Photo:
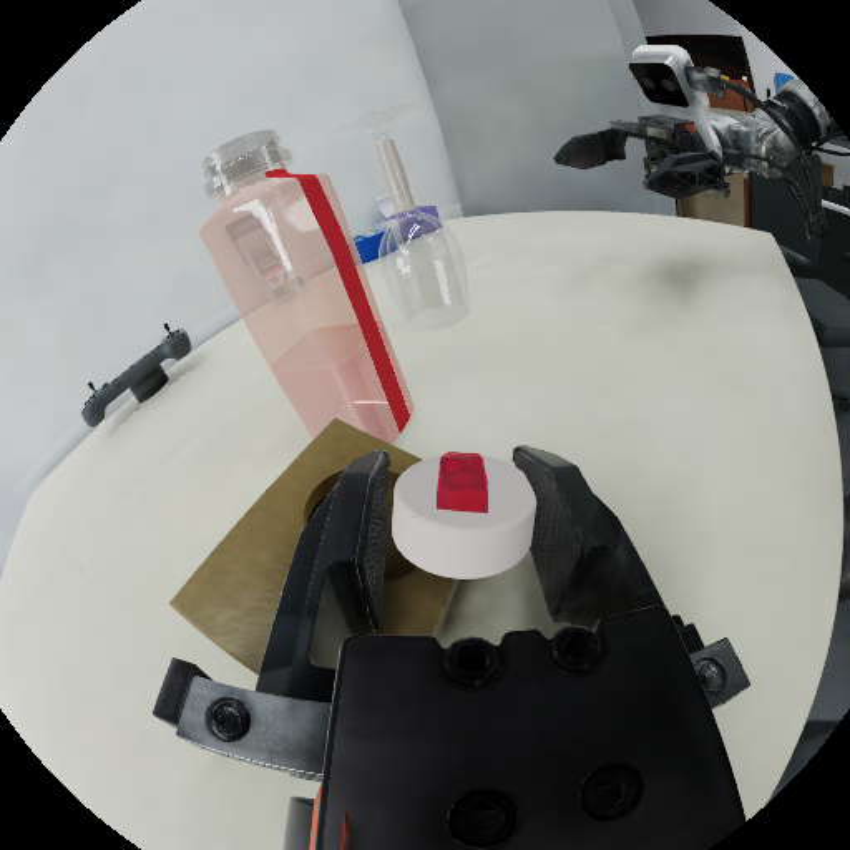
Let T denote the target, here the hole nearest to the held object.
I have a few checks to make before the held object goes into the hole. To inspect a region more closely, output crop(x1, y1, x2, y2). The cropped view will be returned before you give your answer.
crop(270, 260, 760, 750)
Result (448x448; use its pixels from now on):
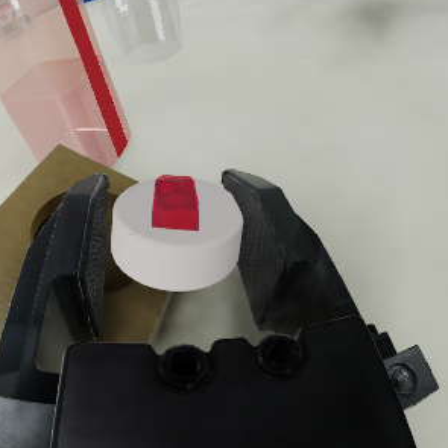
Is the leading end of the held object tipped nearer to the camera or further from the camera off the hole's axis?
Nearer
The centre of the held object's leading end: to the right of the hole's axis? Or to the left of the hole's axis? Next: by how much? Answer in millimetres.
Right, 26.0 mm
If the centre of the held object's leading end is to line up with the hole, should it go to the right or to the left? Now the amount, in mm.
Left, 26.0 mm
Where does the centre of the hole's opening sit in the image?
[92, 236]
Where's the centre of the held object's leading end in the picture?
[176, 244]
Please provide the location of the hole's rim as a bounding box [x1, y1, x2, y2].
[30, 189, 152, 294]
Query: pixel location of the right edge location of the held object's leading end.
[240, 250]
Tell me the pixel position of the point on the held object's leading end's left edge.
[113, 235]
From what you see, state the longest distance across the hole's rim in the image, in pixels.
124 px
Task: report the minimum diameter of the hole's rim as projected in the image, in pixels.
104 px
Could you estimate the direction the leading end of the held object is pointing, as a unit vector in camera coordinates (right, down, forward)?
[0.00, 0.92, 0.39]
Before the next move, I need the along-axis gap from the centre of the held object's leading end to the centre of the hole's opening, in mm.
10.0 mm
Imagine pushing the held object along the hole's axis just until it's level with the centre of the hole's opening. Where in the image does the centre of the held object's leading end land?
[167, 258]
